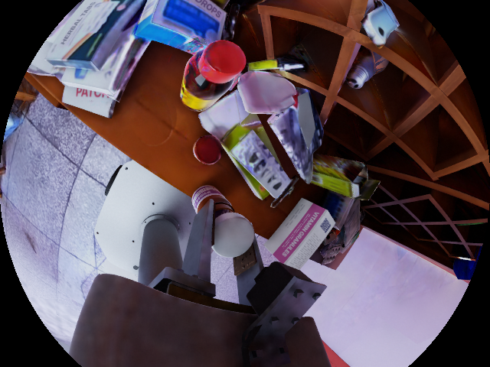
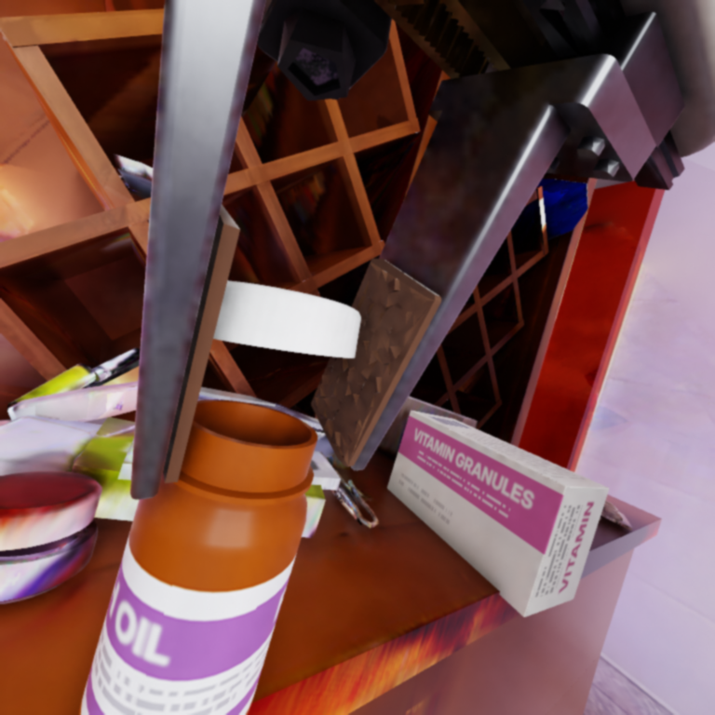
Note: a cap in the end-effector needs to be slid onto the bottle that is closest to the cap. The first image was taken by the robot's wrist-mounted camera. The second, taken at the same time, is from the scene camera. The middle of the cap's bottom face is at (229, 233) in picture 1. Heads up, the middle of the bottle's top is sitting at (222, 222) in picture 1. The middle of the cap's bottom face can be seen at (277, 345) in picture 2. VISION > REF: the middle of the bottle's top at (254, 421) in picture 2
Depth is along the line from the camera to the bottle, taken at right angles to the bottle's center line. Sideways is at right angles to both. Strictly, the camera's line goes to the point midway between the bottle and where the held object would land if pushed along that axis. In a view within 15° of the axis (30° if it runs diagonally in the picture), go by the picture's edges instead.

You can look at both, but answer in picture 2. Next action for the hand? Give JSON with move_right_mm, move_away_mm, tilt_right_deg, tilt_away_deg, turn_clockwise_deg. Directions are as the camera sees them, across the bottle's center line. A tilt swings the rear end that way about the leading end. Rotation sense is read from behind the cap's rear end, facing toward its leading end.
{"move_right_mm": -0.2, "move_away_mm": -0.3, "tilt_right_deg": 7, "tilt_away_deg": -1, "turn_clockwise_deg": 0}
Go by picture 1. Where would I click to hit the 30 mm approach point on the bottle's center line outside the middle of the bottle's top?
(234, 240)
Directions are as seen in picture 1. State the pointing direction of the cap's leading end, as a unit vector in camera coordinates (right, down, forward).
[-0.38, -0.15, 0.91]
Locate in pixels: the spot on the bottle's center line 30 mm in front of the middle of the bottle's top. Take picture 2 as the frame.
(290, 298)
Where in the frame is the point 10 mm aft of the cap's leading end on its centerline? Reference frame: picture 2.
(284, 302)
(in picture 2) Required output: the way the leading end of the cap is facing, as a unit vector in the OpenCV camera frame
[-0.16, 0.99, 0.04]
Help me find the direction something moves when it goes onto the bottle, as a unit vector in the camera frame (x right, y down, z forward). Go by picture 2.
[-0.29, 0.96, 0.02]
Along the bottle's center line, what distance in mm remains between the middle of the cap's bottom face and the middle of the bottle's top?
18.7 mm
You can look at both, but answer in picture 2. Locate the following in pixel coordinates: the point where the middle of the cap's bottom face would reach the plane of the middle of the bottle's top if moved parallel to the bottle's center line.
(255, 420)
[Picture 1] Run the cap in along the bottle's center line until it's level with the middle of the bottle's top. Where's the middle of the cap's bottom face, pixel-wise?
(222, 222)
